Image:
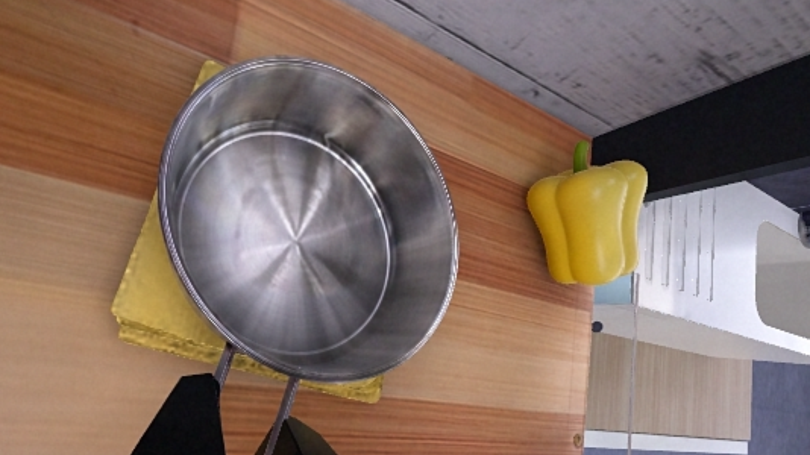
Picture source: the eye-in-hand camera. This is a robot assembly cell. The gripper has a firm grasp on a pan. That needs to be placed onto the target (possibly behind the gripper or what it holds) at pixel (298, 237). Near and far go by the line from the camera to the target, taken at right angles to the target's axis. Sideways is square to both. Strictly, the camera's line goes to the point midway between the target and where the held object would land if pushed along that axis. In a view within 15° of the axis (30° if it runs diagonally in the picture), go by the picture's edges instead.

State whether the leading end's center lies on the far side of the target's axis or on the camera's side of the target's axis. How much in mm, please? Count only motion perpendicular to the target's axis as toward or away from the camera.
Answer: 5.5 mm to the camera's side
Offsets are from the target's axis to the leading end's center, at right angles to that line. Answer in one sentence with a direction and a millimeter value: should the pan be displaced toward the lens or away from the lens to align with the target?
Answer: It should be displaced 5.5 mm away from the lens.
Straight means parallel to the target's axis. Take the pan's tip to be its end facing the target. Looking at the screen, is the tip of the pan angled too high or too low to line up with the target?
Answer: Too low
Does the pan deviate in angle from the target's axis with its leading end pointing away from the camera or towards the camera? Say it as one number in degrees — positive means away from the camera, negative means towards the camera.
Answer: -6
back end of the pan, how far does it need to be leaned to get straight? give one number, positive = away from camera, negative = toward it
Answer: -6°
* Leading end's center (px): x=295, y=240
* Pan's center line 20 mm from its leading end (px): x=321, y=223
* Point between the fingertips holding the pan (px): x=229, y=433
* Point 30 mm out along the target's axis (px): x=332, y=220
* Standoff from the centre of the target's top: 8.8 mm
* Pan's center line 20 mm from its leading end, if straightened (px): x=318, y=230
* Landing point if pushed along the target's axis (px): x=287, y=244
